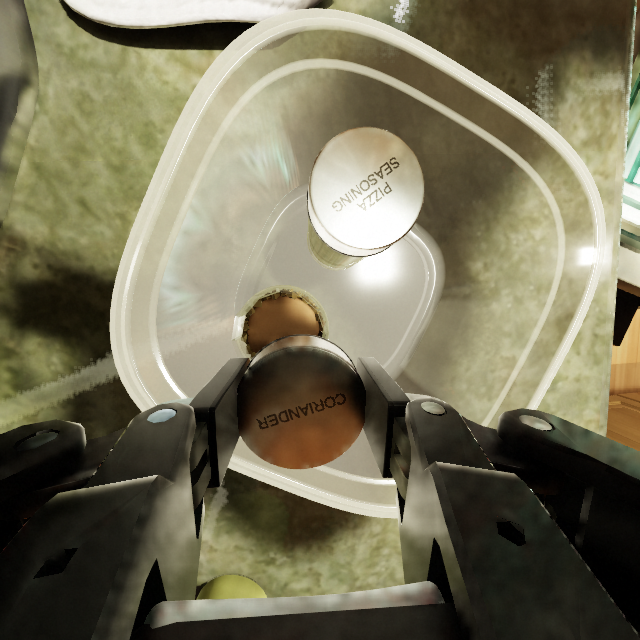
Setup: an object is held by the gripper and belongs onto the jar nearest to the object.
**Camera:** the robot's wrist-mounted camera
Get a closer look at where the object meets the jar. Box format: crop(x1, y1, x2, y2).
crop(100, 170, 460, 530)
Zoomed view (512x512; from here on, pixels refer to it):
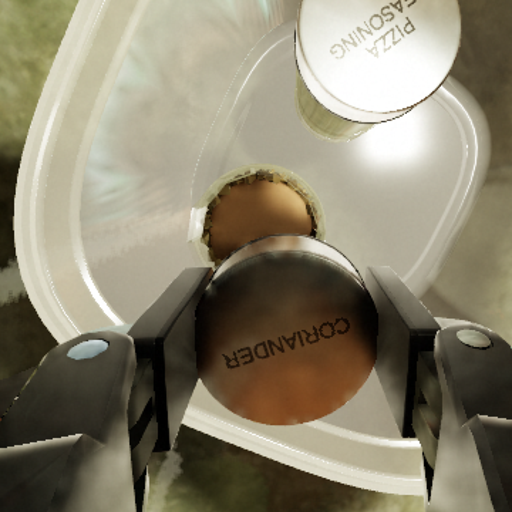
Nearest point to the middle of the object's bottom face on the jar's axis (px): (255, 239)
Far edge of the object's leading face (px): (272, 390)
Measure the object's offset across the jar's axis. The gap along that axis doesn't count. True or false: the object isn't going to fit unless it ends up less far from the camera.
True
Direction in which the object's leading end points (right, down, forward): [-0.07, -0.15, 0.99]
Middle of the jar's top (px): (256, 237)
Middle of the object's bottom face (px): (286, 314)
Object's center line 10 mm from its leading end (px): (286, 332)
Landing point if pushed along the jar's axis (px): (286, 308)
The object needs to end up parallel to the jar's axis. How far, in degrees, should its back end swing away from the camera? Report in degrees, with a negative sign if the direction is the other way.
-2.9
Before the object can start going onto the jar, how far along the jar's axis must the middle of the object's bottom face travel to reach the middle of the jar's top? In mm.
Hard to tell when looking along the axis: roughly 0 to 11 mm. A look from the side would settle it.
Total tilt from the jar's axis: 3.0°
